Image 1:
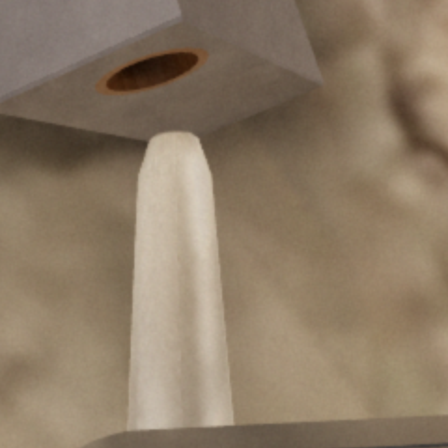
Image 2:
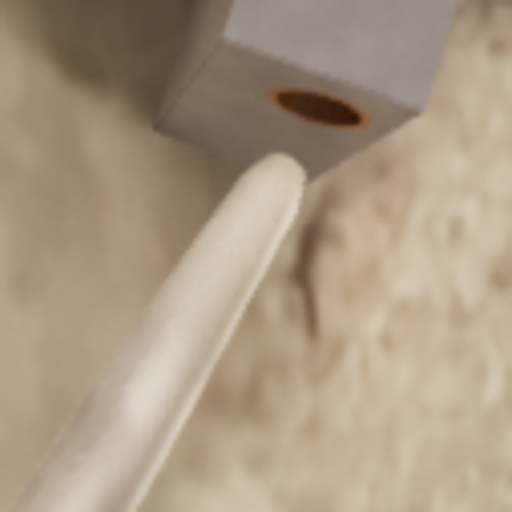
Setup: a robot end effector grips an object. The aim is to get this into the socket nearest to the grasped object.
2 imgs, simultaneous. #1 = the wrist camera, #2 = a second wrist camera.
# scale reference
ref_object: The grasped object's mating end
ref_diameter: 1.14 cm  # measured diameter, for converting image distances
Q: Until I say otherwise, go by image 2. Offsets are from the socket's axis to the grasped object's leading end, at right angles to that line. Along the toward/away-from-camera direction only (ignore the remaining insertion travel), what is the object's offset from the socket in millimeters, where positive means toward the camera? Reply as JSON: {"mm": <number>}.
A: {"mm": -3.2}

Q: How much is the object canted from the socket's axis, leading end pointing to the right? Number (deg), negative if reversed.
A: 13

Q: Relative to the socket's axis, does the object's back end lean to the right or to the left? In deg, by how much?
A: 13° left

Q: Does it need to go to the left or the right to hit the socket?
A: right

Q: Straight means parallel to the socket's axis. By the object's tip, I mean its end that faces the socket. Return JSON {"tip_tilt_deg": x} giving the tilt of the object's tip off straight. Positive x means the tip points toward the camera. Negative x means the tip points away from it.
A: {"tip_tilt_deg": -9}

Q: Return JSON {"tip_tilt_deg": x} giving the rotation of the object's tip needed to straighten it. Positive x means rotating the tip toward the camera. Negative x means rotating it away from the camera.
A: {"tip_tilt_deg": 9}
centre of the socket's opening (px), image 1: [152, 72]
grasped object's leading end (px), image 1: [174, 135]
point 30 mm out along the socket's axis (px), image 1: [223, 300]
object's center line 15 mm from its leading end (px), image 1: [176, 252]
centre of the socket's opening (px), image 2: [318, 108]
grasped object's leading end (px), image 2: [287, 163]
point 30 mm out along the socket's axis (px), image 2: [253, 312]
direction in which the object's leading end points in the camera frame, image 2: [0.53, -0.82, 0.23]
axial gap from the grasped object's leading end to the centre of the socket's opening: 7.9 mm
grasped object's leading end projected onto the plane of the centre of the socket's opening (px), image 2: [304, 111]
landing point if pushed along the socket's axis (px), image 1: [156, 79]

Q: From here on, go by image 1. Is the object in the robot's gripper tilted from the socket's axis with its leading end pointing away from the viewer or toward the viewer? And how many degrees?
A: 0°
